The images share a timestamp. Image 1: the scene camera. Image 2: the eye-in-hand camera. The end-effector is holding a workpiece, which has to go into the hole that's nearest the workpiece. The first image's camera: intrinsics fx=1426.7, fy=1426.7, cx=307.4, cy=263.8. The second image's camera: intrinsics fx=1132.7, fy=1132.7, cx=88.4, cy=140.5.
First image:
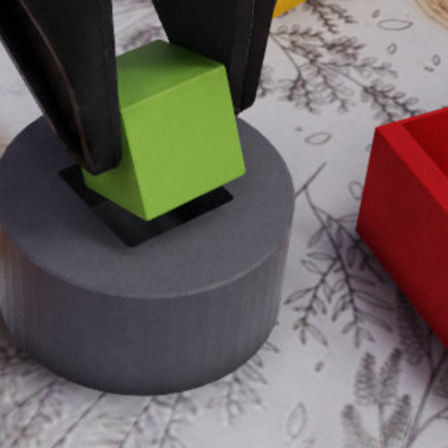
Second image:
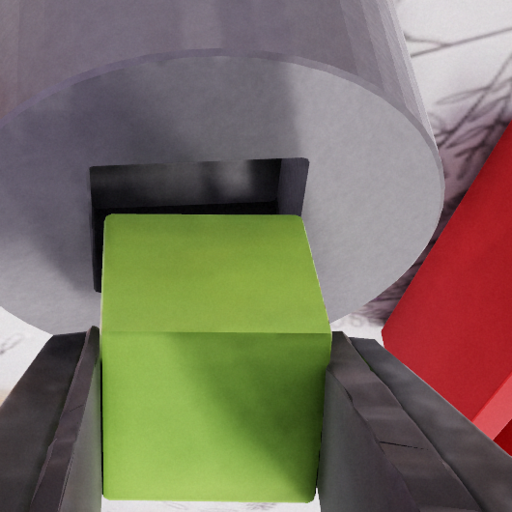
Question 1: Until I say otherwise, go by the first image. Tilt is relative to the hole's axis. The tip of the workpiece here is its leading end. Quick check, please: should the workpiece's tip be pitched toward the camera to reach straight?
No

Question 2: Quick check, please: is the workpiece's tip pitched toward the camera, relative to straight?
Yes

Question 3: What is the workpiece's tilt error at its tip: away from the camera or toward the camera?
The tip is off by 16° toward the camera.

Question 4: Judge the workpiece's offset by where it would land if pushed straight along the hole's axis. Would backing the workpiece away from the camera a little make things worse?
No

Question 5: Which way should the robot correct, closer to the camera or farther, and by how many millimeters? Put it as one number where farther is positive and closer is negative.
+4.6 mm

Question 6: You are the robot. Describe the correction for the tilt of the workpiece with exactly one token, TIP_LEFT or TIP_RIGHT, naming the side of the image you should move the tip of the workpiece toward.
TIP_LEFT

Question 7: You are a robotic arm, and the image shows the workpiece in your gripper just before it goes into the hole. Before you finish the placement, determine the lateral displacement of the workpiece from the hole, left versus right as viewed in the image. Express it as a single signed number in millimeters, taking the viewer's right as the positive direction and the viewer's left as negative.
+4.0 mm

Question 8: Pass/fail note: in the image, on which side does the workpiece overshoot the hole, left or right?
Right

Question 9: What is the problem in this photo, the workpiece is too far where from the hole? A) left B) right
B
